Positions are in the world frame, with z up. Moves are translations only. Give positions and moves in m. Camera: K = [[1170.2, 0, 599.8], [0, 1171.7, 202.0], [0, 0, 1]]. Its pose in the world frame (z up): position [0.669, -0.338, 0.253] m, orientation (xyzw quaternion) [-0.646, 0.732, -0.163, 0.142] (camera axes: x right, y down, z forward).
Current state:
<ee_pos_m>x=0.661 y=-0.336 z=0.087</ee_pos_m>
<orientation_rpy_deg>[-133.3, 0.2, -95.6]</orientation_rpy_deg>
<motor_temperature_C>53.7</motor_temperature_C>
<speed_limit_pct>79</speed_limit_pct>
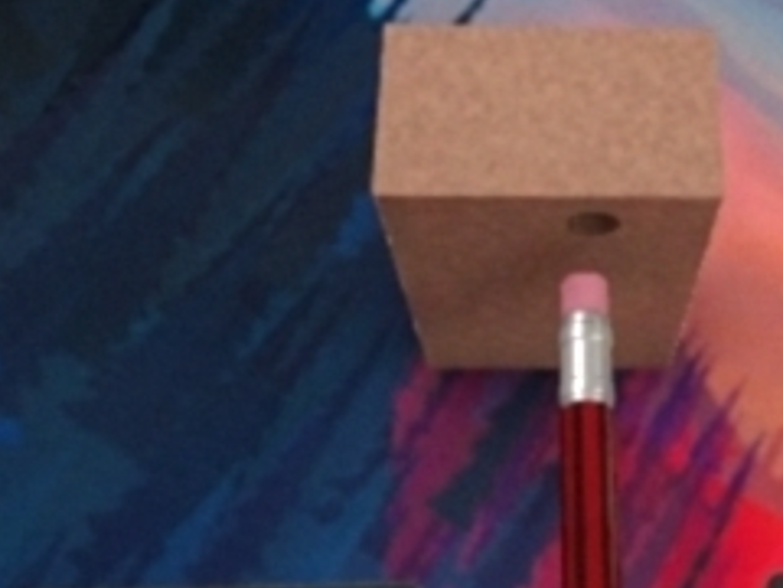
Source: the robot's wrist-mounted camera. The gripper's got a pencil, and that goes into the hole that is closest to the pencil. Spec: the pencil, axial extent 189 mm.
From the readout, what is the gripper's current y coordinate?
-0.336 m
